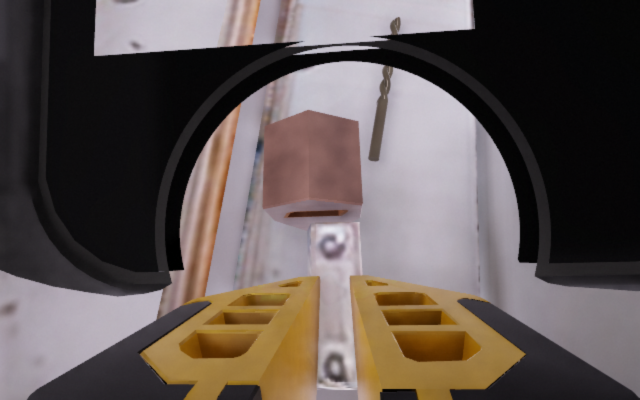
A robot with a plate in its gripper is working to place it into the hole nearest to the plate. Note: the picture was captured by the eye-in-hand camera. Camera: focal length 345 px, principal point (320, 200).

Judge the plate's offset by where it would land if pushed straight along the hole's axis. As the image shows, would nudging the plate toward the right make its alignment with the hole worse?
Yes

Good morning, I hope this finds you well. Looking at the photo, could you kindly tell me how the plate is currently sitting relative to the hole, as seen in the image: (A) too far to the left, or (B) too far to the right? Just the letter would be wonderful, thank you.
B

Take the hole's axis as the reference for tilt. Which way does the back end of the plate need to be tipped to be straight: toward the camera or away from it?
The back end needs to be tipped away from the camera.

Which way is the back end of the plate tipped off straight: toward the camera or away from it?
The back end is tipped toward the camera.

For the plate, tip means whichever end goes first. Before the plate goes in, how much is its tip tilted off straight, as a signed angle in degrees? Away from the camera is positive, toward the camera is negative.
+6°
